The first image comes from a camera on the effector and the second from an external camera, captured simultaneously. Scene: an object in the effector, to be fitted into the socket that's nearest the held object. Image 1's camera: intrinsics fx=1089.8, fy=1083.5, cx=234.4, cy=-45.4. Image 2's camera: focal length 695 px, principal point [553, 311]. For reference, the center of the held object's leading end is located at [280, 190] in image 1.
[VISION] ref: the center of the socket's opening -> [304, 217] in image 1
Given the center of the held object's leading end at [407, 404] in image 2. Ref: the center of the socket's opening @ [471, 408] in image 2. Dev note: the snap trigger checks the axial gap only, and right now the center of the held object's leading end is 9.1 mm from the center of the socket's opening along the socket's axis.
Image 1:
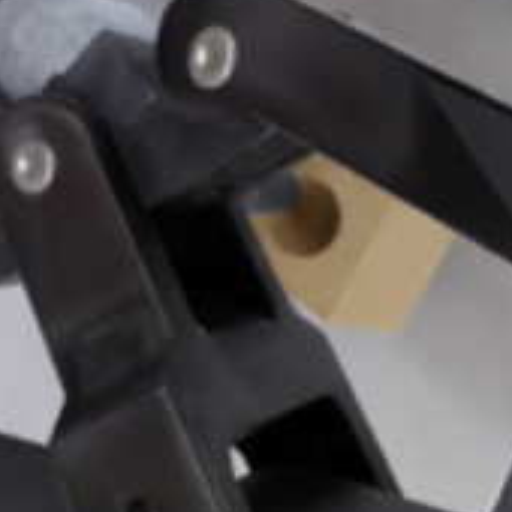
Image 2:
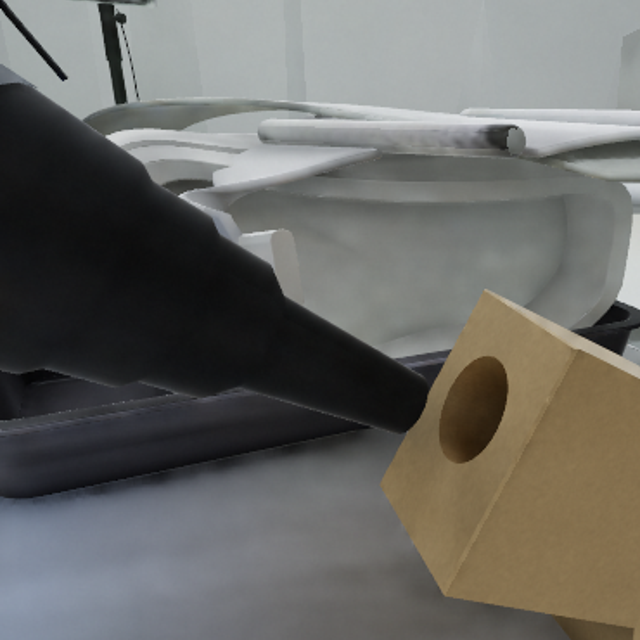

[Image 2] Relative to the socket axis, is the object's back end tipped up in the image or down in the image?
Up
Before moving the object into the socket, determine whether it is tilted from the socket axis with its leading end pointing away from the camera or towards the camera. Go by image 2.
Away
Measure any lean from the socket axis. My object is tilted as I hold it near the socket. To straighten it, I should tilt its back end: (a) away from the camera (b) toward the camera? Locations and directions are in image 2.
a
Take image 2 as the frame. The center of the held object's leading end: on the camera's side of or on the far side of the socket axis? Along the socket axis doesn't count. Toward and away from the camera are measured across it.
Far side
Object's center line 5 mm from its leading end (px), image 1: [270, 189]
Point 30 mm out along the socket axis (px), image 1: [238, 199]
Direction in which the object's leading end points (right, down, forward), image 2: [0.66, 0.42, 0.62]
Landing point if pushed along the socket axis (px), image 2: [453, 420]
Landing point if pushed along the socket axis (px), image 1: [298, 196]
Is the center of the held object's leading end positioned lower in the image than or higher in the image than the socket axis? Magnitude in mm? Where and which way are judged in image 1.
Higher, 4.1 mm
